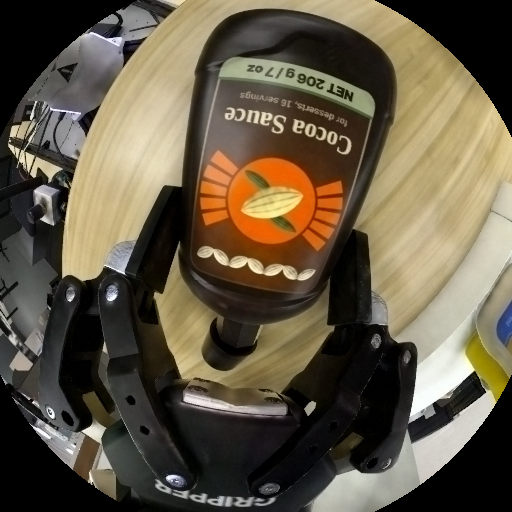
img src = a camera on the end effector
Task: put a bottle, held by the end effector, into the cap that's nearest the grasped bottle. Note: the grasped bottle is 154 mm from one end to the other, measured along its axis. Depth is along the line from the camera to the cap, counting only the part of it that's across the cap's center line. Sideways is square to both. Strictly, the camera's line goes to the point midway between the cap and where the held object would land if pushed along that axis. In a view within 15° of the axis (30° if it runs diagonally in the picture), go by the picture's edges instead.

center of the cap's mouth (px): [234, 334]
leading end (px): [238, 330]
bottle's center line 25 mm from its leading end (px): [245, 300]
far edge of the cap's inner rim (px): [243, 321]
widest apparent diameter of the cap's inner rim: 45 px
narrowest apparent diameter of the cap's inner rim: 33 px
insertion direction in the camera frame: [-0.45, 0.78, 0.43]
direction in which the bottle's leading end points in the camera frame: [-0.21, 0.86, 0.46]
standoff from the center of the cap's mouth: 4 mm
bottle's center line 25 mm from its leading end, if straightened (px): [257, 303]
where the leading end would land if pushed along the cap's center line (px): [235, 334]
